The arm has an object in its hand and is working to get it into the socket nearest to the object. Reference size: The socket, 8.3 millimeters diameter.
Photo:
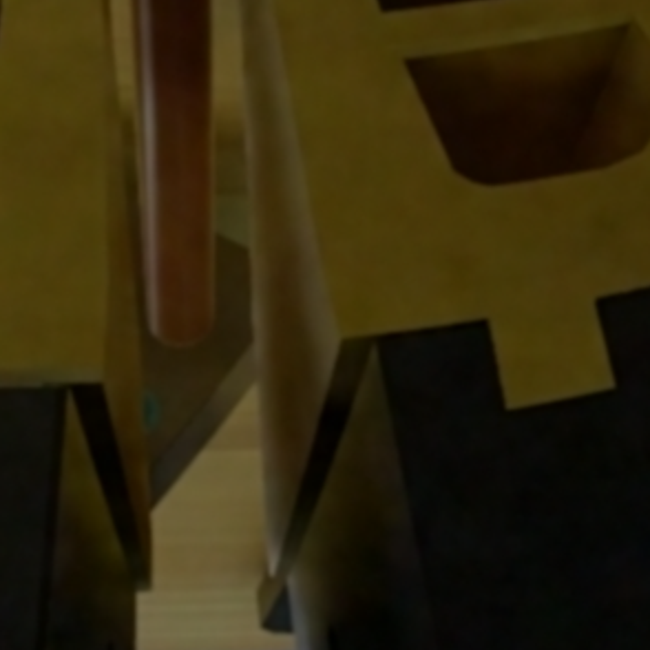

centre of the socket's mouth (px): (119, 410)
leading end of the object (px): (180, 328)
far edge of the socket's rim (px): (126, 385)
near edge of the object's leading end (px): (175, 351)
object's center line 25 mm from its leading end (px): (177, 212)
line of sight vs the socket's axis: 30°
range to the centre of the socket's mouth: 17.2 cm
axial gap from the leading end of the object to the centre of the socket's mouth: 19 mm
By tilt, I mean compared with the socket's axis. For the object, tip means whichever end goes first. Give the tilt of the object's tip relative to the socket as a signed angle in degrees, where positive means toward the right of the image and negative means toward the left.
+8°
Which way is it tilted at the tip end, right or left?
right
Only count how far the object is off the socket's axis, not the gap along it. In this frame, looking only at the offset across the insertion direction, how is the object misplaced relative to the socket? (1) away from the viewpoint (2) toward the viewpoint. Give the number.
1
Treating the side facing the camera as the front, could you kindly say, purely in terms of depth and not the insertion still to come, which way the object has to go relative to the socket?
Toward the front
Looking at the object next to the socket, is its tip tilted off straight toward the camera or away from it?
Its tip is tilted off away from the camera.
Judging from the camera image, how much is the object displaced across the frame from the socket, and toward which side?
4 mm toward the right
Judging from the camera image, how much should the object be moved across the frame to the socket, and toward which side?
4 mm toward the left
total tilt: 9°
